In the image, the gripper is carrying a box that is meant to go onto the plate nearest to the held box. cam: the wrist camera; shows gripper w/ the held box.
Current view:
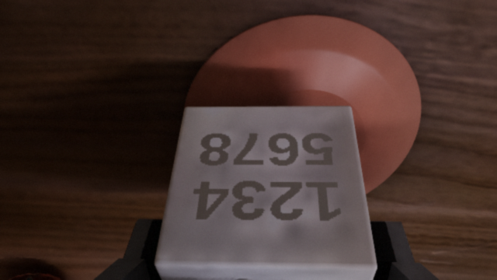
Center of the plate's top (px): x=303, y=143
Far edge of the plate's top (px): x=308, y=195
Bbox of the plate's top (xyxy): [233, 82, 374, 195]
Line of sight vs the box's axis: 51.0°
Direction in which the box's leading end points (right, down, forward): [0.04, -0.75, 0.66]
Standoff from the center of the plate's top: 19.5 mm
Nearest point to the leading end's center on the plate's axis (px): x=308, y=175
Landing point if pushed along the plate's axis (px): x=266, y=127
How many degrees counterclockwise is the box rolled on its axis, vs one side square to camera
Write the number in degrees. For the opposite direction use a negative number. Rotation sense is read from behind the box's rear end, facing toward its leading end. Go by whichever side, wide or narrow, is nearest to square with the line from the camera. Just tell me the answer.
1.4
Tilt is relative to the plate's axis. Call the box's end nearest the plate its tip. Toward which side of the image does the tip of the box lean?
Right
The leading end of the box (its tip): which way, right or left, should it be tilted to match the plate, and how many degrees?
Left, 4.5°
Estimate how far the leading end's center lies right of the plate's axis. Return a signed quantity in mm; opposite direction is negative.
-13.8
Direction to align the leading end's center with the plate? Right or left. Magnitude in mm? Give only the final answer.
13.8 mm right
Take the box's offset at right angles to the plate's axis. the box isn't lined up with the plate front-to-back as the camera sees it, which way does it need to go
back, away from the camera
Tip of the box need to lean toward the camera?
No
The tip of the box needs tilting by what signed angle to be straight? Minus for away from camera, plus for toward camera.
-12.2°
